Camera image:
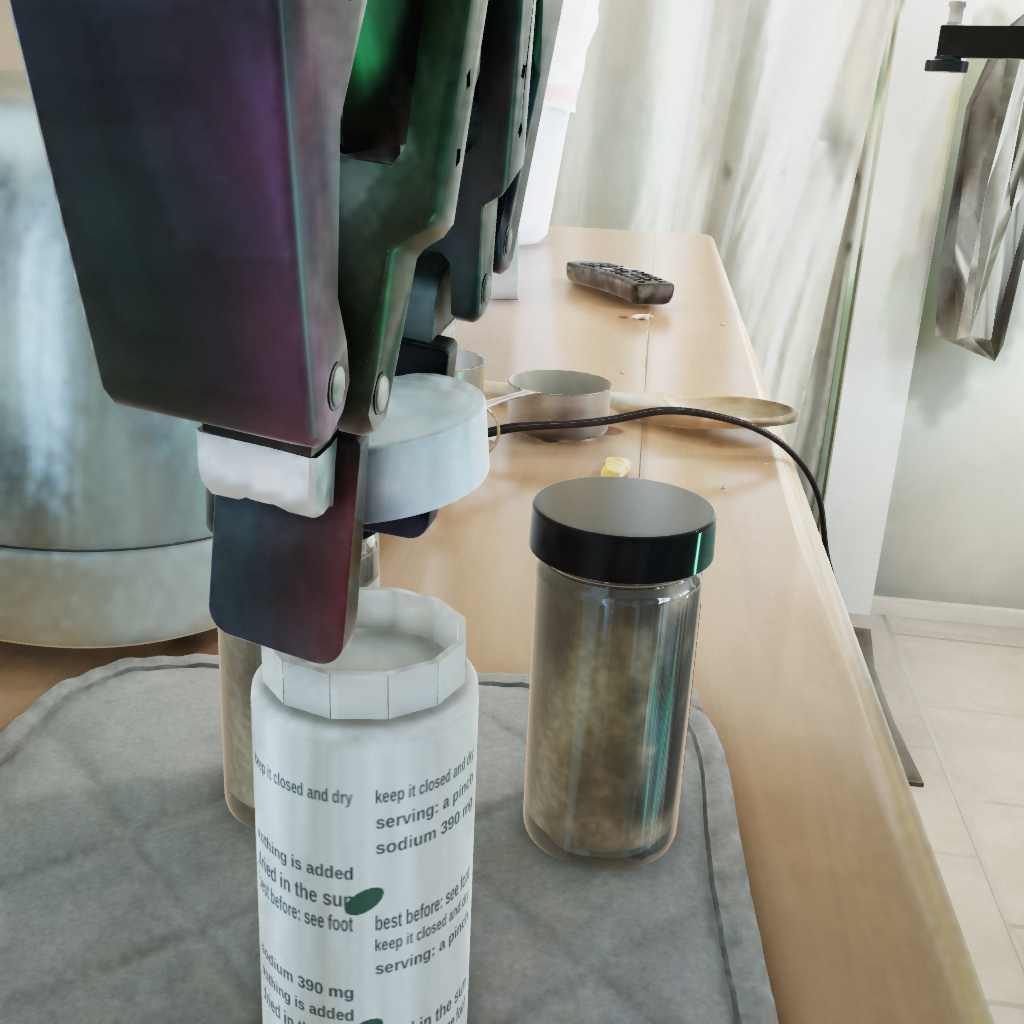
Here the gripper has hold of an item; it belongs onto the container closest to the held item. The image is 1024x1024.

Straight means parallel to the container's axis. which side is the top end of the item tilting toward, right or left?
left
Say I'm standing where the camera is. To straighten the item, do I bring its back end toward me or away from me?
Away
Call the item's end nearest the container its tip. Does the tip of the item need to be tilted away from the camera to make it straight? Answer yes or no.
no
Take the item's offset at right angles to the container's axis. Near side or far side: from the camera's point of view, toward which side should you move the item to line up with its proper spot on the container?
Far side
